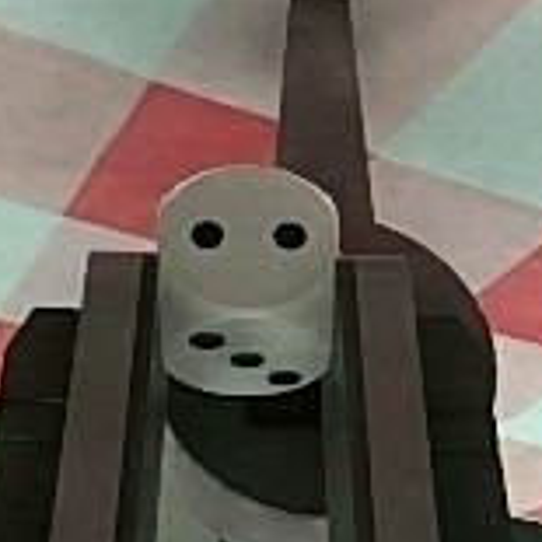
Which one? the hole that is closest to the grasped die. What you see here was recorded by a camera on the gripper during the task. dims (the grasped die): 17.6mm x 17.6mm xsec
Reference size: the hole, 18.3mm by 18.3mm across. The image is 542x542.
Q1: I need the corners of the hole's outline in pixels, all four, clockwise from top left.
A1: (246, 286), (399, 290), (405, 429), (244, 425)

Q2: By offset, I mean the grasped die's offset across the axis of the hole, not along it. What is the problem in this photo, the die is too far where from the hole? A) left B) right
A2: A

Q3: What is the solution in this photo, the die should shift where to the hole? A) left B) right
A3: B

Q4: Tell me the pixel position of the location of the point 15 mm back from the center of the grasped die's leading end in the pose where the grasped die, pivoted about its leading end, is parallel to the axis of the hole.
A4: (248, 249)

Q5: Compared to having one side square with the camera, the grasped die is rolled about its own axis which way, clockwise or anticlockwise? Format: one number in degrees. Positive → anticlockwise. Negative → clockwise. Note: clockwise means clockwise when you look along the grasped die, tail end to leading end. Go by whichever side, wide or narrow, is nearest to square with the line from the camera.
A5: +2

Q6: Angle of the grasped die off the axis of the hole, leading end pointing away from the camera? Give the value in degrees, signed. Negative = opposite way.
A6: 0

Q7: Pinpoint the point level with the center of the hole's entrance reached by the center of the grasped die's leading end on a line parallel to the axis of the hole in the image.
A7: (242, 371)

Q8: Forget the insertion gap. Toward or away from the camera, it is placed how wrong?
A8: Too much toward the camera

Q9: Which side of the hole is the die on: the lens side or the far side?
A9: the lens side

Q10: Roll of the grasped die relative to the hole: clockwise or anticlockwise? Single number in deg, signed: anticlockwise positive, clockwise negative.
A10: +1

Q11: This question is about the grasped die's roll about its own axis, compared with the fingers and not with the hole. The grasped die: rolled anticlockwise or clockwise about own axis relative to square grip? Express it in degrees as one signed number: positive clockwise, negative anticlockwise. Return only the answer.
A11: -1

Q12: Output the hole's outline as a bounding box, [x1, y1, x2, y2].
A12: [244, 286, 405, 429]

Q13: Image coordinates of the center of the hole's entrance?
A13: (324, 356)

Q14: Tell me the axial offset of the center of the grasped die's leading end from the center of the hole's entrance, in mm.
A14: 11 mm

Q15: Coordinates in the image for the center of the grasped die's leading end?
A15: (244, 326)

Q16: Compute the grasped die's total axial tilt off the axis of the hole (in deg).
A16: 0 degrees
